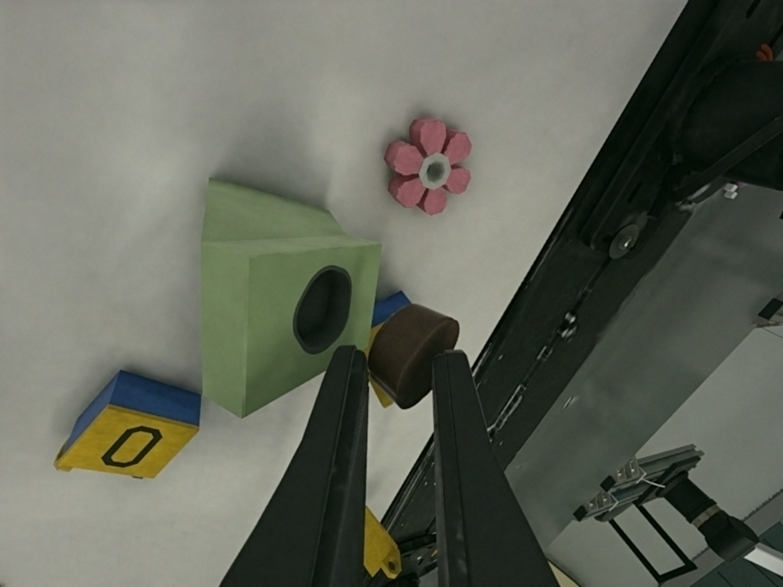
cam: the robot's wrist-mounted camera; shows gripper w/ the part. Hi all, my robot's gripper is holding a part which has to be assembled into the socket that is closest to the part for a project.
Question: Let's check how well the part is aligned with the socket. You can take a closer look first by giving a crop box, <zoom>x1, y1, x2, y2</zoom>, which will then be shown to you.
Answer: <zoom>220, 120, 500, 400</zoom>
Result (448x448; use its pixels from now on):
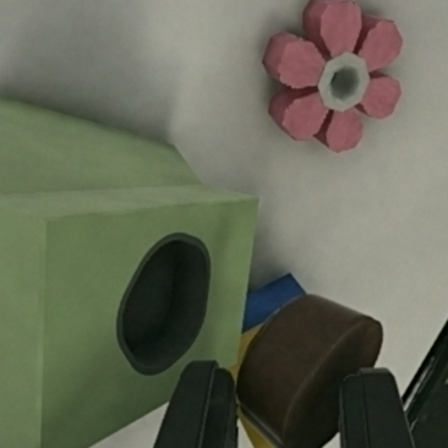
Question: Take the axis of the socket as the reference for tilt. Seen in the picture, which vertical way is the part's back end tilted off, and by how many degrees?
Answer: Down, 12°
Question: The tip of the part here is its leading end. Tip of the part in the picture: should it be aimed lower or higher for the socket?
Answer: lower
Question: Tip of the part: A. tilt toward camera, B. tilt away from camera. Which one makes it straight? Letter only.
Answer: A
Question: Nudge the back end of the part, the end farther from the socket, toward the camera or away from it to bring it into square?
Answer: Away from it
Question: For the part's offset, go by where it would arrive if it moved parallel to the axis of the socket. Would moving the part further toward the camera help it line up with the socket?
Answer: No
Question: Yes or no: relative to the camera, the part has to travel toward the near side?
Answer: No
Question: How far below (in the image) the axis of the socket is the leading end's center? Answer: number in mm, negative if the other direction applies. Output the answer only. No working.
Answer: +1.1
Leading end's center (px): (267, 345)
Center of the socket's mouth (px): (169, 304)
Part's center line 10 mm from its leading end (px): (309, 373)
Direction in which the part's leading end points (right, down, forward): [-0.74, -0.42, 0.52]
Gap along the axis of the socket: 26.7 mm
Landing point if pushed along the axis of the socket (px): (156, 305)
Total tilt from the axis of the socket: 13°
